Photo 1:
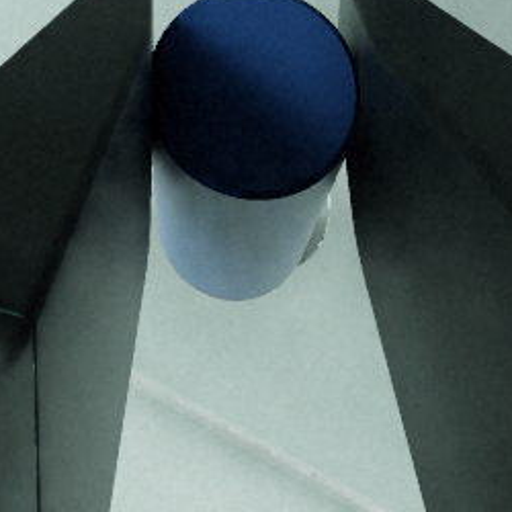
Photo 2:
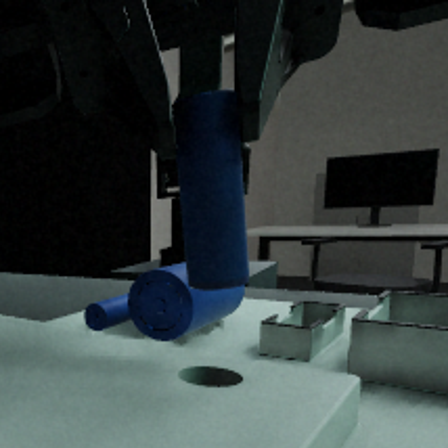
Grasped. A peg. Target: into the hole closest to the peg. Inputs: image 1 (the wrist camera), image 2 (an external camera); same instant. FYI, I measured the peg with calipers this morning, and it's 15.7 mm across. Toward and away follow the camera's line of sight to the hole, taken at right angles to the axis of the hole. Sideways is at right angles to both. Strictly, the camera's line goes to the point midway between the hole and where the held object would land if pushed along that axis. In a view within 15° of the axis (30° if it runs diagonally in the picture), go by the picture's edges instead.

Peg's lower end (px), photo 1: [232, 220]
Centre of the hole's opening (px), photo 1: [260, 201]
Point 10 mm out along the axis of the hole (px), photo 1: [255, 188]
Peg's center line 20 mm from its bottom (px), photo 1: [239, 177]
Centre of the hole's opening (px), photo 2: [209, 375]
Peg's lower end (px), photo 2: [218, 284]
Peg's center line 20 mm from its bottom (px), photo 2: [212, 211]
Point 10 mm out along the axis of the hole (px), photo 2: [210, 340]
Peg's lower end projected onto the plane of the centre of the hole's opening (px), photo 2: [215, 369]
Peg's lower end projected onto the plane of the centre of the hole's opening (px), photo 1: [246, 249]
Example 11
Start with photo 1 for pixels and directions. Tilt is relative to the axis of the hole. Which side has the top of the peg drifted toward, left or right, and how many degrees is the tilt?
Right, 6°
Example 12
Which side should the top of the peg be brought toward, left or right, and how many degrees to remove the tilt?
Left, 6°
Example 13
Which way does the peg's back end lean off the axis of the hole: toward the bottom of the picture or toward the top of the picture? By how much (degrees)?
3° up
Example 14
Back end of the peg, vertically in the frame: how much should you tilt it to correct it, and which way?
3°, down
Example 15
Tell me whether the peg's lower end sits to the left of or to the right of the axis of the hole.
Left
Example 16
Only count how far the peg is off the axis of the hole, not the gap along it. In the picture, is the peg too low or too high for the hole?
It's too low in the picture.
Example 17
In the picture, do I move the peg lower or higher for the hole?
Move it higher in the picture.
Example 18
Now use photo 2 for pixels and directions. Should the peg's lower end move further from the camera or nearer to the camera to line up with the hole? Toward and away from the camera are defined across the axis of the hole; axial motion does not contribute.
Nearer
